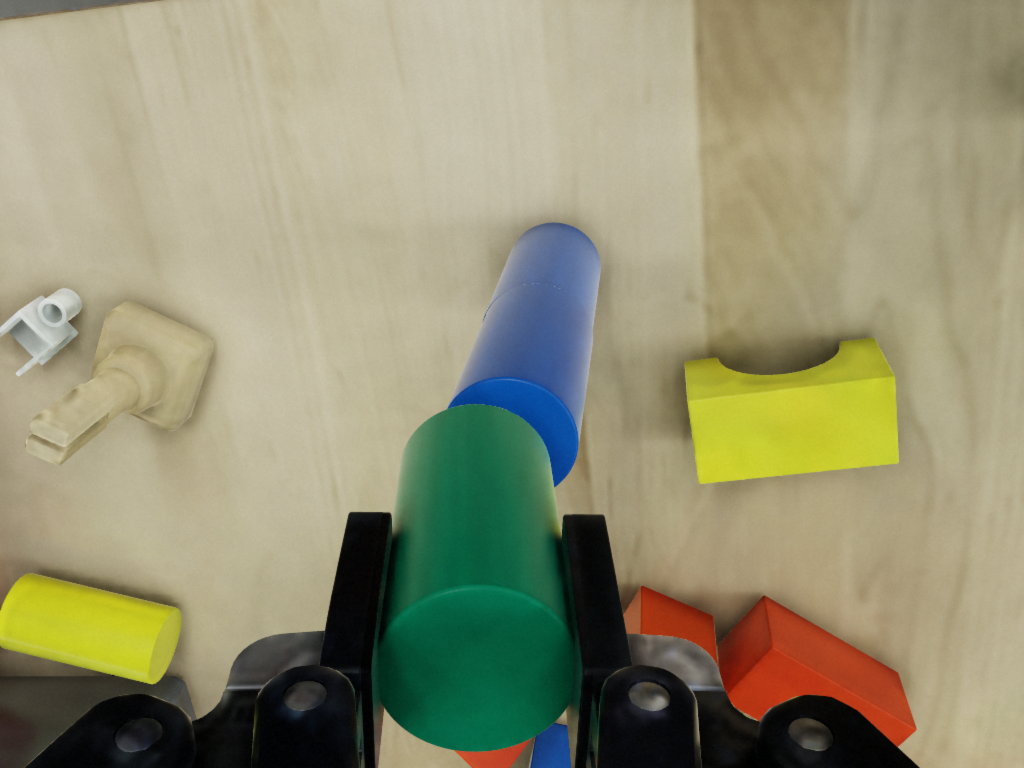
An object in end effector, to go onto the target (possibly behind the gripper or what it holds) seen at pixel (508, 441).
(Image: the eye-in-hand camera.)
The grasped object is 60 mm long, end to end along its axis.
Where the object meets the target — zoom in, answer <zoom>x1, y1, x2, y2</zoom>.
<zoom>210, 190, 760, 740</zoom>
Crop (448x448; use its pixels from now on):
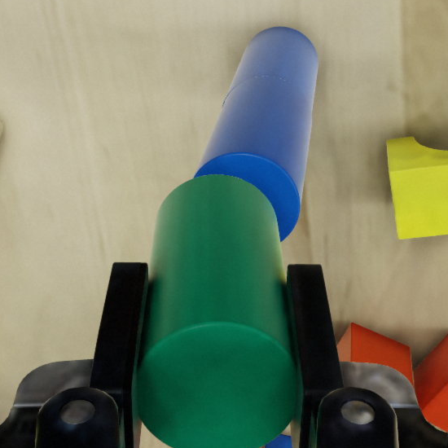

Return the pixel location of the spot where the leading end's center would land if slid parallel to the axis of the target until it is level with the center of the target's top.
(226, 196)

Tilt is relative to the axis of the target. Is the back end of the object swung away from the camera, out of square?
No

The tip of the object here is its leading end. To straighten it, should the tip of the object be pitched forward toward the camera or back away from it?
The tip should be pitched forward toward the camera.

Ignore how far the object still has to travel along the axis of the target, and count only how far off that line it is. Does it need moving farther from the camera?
Yes.

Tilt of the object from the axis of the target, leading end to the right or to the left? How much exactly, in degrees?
8 degrees left

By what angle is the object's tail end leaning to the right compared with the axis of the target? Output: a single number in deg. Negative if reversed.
8

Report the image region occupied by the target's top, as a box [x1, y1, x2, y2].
[188, 153, 299, 253]

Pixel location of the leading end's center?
(216, 229)

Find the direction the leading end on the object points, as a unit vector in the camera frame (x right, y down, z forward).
[-0.04, -0.40, 0.92]

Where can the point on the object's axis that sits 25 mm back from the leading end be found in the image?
(216, 285)

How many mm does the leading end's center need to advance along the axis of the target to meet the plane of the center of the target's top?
17.0 mm

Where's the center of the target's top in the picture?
(243, 204)
